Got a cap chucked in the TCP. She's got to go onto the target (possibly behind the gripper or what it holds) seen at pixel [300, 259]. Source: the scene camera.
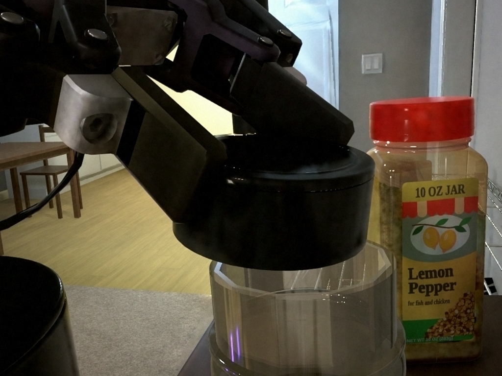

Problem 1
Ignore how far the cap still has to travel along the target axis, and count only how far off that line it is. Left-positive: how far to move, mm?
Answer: -8.3 mm

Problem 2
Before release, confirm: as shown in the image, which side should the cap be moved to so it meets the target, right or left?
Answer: Right
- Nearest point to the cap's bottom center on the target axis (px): (299, 231)
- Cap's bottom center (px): (269, 227)
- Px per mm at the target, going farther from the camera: 1.3

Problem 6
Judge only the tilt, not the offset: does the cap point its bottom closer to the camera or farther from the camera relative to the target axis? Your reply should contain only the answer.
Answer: Farther

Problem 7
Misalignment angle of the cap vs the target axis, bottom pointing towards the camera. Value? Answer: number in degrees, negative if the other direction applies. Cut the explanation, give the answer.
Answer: -5.0
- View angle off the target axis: 69.4 degrees

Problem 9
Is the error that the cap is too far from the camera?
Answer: Yes

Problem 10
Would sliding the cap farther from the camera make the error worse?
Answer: Yes
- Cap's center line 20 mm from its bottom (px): (273, 159)
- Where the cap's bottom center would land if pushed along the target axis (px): (271, 254)

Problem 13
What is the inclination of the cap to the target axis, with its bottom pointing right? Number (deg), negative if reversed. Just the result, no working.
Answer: -7.1
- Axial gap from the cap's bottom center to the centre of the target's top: 8.1 mm
